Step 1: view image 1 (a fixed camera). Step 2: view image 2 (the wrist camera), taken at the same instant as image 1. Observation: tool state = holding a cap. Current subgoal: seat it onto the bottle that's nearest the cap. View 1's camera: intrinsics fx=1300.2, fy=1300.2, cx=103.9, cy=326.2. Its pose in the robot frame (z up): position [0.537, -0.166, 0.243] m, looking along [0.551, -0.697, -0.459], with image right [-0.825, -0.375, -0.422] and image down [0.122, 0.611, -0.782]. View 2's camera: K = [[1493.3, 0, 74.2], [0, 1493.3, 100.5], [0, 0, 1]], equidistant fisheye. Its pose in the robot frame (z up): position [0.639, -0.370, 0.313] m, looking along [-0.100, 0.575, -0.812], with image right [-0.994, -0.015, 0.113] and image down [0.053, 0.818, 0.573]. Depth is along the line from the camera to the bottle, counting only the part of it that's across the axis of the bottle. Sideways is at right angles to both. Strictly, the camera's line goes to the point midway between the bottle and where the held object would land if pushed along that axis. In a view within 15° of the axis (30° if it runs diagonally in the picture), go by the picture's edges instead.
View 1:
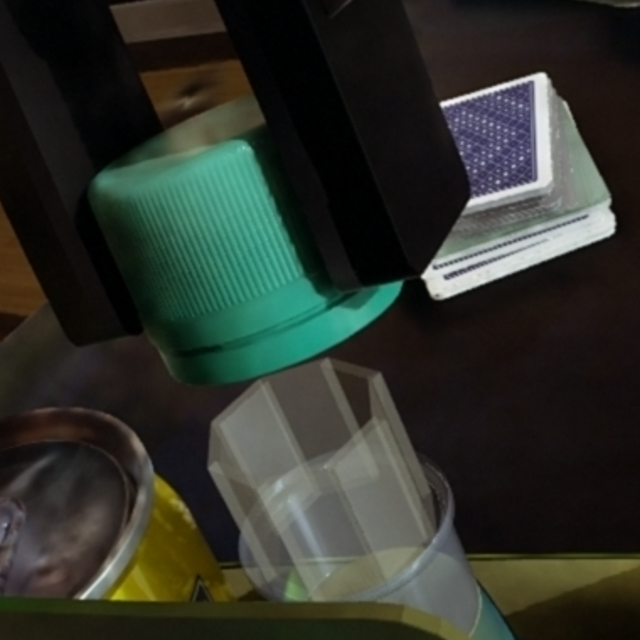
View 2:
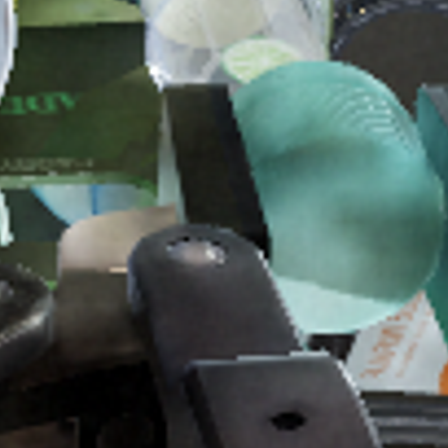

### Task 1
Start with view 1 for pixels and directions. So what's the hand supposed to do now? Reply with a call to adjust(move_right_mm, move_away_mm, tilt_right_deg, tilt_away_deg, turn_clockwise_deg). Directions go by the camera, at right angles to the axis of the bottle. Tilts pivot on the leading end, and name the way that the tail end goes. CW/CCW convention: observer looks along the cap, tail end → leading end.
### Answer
adjust(-3.3, 0.9, -1, -13, 0)
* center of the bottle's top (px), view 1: (294, 420)
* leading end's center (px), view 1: (284, 323)
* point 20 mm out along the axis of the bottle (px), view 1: (221, 267)
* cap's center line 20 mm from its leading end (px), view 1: (205, 141)
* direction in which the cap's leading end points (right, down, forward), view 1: [0.42, 0.87, 0.26]
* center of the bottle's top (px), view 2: (259, 106)
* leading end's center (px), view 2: (307, 155)
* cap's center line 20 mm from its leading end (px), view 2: (336, 236)
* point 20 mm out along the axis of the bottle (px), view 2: (296, 206)
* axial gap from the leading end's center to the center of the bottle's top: 11.8 mm
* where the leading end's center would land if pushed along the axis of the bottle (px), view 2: (285, 99)
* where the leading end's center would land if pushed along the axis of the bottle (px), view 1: (324, 411)

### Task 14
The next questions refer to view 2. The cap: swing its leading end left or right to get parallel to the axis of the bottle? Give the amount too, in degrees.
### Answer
left, 1°
